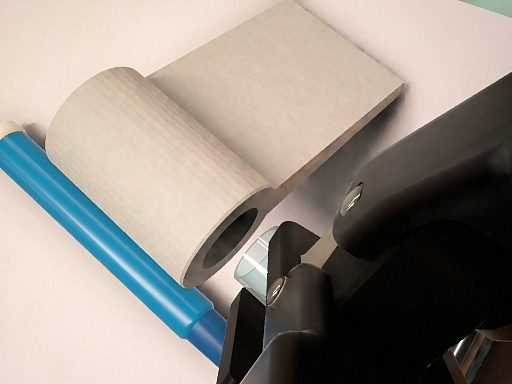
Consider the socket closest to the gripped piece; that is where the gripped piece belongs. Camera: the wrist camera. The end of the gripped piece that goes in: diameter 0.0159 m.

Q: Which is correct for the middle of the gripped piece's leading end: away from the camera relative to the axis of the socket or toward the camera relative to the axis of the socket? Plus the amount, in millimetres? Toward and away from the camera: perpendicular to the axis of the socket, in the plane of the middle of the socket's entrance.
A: 11.0 mm away
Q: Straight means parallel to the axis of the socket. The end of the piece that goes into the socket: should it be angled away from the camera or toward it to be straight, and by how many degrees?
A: Toward the camera, 5.0°
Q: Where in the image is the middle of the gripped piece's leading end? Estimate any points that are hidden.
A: (257, 252)
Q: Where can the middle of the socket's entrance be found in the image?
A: (230, 238)
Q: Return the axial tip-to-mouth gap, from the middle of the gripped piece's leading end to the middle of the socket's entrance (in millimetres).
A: 4.2
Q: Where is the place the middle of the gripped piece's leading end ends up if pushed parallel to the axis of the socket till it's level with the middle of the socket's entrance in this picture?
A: (244, 240)
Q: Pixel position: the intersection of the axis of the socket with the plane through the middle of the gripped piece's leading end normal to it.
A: (245, 251)
